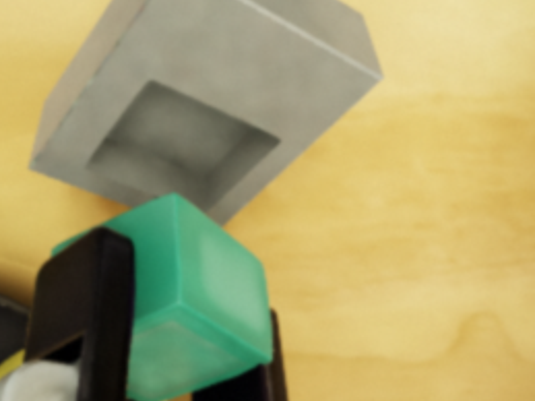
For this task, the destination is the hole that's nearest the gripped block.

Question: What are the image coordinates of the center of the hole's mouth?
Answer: (180, 153)
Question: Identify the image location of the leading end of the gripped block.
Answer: (160, 254)
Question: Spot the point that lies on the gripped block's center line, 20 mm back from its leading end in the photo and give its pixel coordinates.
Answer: (159, 342)
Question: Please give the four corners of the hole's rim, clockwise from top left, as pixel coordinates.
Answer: (150, 76), (283, 139), (204, 215), (80, 167)
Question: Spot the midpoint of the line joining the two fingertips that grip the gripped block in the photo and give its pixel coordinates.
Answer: (166, 283)
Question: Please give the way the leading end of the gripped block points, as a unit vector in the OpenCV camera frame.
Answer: [-0.07, -0.71, 0.70]
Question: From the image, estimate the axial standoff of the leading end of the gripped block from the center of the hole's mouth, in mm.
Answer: 32.2 mm
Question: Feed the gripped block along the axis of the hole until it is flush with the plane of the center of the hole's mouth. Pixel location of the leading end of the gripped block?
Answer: (164, 147)
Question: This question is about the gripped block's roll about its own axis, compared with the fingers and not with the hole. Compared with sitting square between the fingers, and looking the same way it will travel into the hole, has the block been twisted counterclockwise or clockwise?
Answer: clockwise
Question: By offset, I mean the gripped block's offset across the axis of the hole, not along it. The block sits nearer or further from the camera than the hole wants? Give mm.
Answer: Nearer, 2.0 mm.
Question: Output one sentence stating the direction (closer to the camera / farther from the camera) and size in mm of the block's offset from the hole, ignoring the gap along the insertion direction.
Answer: The block is 2.0 mm closer to the camera.
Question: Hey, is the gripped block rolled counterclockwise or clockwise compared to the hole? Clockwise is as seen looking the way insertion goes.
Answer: clockwise
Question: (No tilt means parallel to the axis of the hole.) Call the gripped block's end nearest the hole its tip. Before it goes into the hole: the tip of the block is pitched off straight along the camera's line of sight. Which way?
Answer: Toward the lens
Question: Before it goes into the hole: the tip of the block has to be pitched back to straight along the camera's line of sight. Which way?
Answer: Away from the lens
